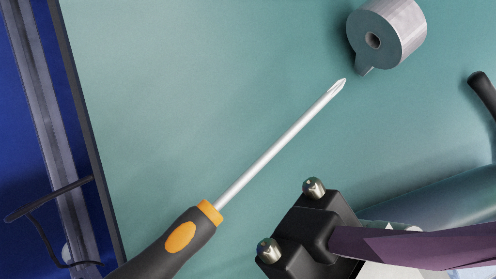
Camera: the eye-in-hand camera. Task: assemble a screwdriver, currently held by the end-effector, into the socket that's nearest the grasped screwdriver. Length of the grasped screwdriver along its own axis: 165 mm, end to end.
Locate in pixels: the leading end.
(345, 78)

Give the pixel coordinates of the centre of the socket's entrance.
(372, 40)

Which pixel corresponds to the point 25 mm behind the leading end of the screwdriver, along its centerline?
(306, 117)

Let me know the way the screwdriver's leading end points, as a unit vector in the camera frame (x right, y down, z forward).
[0.70, -0.68, 0.23]

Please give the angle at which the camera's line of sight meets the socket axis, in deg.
52.1 degrees

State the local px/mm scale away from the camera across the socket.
1.4

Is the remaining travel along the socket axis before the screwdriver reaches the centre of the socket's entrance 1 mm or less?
no

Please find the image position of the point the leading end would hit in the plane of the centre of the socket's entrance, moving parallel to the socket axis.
(388, 41)

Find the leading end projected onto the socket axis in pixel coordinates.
(329, 76)

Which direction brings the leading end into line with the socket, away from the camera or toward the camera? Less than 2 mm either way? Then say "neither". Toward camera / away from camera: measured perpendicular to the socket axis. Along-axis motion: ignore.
away

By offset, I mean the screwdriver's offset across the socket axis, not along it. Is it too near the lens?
Yes

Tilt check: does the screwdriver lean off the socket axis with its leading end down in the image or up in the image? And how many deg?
up, 4.0 degrees

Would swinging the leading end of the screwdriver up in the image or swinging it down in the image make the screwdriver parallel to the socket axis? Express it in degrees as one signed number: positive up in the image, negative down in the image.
-4.0

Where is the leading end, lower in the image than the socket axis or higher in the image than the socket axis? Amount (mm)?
lower, 5 mm

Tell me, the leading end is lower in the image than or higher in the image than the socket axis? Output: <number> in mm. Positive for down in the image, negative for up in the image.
5

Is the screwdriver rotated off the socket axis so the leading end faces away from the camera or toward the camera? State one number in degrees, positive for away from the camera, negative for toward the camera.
-5.9

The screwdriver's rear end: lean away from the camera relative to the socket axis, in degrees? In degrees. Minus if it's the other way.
5.9
